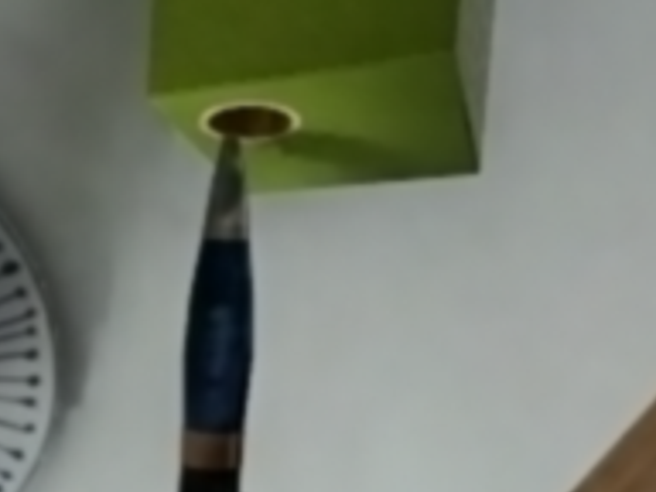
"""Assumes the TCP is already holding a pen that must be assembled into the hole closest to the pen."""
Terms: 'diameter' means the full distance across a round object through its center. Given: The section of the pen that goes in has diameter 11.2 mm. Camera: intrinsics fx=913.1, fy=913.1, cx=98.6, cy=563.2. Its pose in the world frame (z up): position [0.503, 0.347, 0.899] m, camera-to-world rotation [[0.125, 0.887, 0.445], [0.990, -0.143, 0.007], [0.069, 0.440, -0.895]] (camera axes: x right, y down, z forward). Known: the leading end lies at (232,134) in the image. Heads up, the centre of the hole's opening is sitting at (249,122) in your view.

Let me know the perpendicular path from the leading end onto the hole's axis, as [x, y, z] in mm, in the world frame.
[0.5, 2.5, 0.2]

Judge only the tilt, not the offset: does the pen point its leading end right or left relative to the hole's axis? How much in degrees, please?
0 degrees

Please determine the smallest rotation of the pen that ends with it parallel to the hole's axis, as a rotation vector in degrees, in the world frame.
[-2, -15, -3]

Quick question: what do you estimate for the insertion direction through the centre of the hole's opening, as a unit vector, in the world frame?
[-0.92, 0.19, -0.35]

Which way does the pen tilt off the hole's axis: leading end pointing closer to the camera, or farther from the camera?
Closer

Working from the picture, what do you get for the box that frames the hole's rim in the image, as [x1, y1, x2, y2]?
[207, 105, 292, 138]

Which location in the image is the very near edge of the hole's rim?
(251,105)

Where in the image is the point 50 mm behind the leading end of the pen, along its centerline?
(211,455)

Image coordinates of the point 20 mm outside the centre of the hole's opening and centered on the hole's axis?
(240,258)

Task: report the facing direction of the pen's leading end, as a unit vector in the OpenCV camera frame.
[0.02, -0.93, -0.35]

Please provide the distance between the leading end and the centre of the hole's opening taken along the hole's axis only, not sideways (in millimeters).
2 mm

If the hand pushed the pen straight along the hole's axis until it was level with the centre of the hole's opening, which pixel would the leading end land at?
(232,121)
